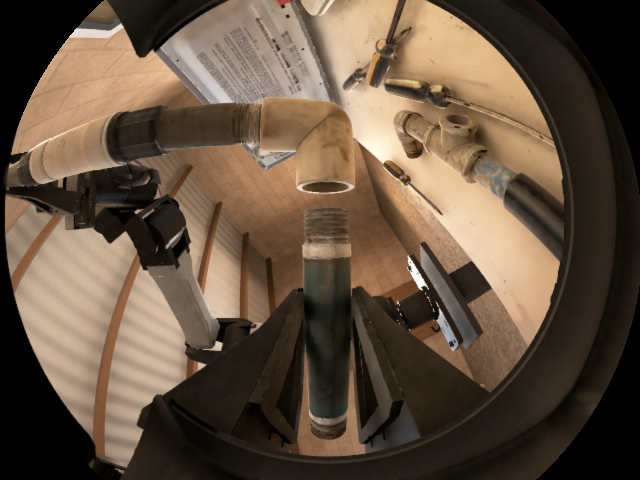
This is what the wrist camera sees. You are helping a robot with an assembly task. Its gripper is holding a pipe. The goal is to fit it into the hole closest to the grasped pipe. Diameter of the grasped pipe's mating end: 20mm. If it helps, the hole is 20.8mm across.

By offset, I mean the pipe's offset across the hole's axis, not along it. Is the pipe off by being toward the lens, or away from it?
Toward the lens, 3.6 mm.

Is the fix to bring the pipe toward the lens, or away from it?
Away from the lens, 3.6 mm.

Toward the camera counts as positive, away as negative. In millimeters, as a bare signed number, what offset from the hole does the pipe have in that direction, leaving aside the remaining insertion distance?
3.6
